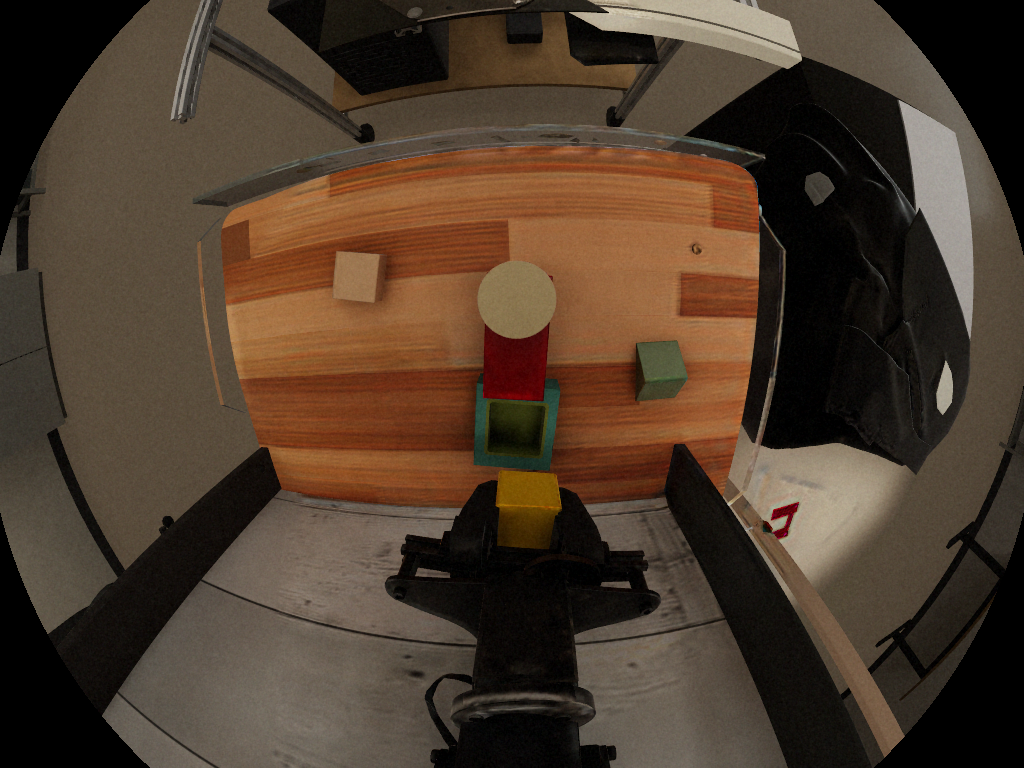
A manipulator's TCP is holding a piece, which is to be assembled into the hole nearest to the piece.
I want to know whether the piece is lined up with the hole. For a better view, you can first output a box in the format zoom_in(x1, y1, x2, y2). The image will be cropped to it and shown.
zoom_in(420, 360, 610, 550)
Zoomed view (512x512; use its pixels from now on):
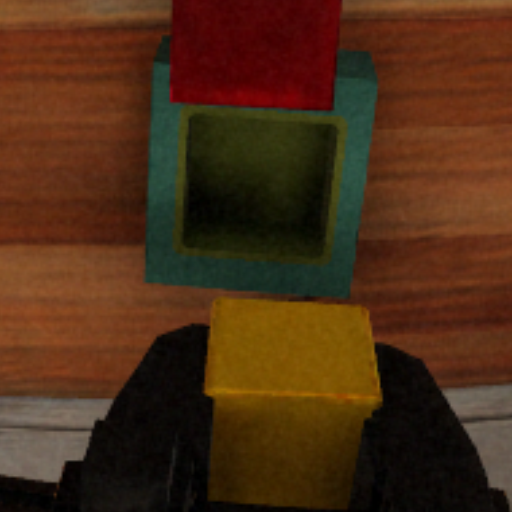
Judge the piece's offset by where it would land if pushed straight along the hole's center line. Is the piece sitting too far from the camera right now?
Yes
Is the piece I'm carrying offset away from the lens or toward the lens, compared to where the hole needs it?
It's offset away from the lens.
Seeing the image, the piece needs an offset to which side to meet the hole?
The left
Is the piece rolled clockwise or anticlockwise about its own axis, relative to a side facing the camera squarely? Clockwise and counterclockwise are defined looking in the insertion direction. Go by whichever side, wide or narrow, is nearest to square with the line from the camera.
Clockwise
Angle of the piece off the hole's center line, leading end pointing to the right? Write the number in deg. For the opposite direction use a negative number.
-0.3
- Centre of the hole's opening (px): [257, 188]
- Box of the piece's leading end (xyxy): [205, 294, 369, 424]
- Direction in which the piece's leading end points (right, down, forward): [0.02, -0.32, 0.95]
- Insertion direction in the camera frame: [0.02, -0.31, 0.95]
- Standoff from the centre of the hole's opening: 45 mm
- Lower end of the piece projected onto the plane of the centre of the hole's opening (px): [283, 250]
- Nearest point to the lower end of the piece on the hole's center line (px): [254, 292]
